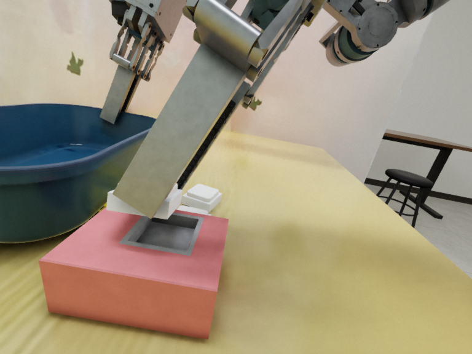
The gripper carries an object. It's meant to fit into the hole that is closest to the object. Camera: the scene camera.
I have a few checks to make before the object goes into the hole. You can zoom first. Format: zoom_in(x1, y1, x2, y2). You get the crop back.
zoom_in(40, 130, 230, 320)
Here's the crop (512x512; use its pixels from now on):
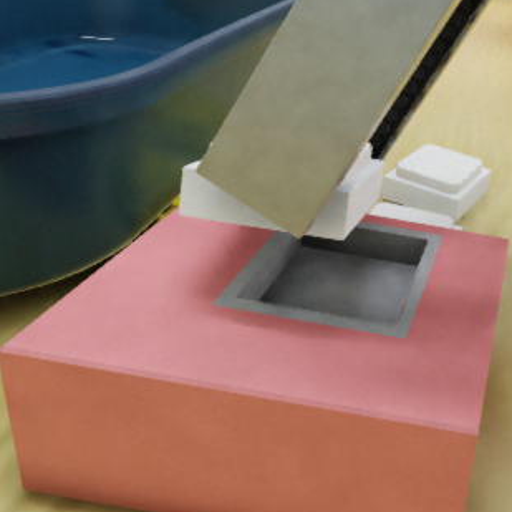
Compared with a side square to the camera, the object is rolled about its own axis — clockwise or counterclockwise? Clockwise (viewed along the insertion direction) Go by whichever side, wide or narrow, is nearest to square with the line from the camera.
Clockwise
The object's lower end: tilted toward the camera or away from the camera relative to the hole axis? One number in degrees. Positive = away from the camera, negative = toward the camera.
-13
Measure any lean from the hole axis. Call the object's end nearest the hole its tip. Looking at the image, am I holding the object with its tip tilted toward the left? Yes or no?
Yes
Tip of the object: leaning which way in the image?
Left
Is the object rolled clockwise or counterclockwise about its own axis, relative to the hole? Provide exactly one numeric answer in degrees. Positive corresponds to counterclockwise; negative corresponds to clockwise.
3
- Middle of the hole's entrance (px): [342, 265]
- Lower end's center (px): [291, 206]
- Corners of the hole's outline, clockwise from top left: [301, 217], [428, 239], [394, 325], [235, 297]
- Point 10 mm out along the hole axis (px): [345, 227]
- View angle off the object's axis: 72 degrees
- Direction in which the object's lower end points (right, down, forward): [-0.17, 0.98, 0.13]
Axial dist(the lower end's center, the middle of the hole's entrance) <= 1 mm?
No
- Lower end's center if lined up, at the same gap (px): [346, 213]
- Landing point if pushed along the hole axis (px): [289, 258]
